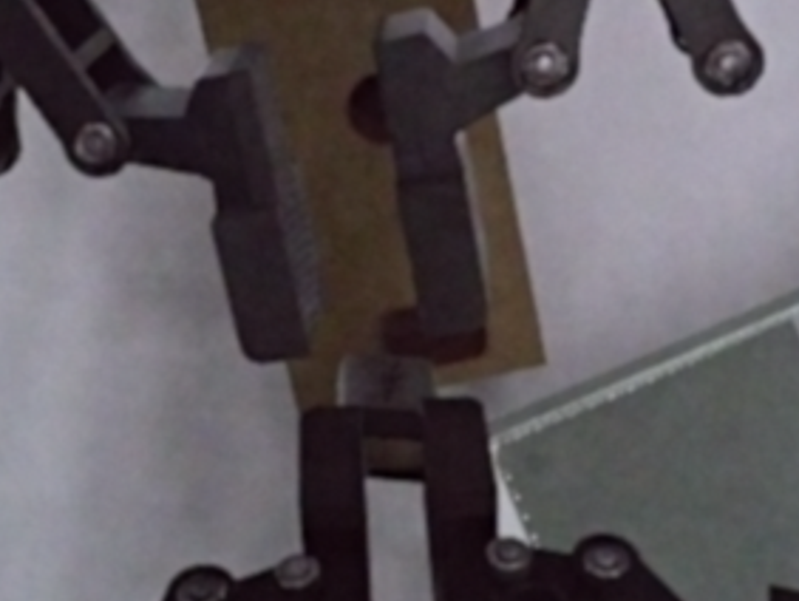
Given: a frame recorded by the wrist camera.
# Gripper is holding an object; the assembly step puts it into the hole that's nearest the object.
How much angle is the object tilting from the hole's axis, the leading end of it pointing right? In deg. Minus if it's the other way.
0

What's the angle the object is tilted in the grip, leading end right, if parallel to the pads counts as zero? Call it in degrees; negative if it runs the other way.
0

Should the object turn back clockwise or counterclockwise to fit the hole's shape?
counterclockwise

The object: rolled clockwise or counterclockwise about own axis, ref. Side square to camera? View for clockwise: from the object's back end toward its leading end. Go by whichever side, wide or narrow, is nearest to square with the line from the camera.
Clockwise

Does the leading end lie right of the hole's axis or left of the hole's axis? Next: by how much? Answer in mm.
Left, 8.0 mm

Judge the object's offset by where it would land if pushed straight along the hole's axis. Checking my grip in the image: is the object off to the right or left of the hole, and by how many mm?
Left, 8.0 mm

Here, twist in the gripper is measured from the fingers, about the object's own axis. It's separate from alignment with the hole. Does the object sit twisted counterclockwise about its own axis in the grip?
No

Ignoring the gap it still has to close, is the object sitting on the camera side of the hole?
Yes

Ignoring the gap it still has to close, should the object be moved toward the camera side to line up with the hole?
No

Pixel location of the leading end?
(386, 378)

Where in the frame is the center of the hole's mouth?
(433, 335)

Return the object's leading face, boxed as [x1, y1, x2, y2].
[336, 350, 436, 405]

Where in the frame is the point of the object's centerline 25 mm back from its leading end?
(395, 470)

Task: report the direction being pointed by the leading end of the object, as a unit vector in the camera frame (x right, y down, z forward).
[-0.05, -0.26, 0.96]

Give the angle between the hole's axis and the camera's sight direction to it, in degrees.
24°

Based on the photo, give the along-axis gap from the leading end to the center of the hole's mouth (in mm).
33.2 mm

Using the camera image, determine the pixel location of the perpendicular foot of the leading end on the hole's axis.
(450, 430)

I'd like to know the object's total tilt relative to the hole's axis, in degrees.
1°
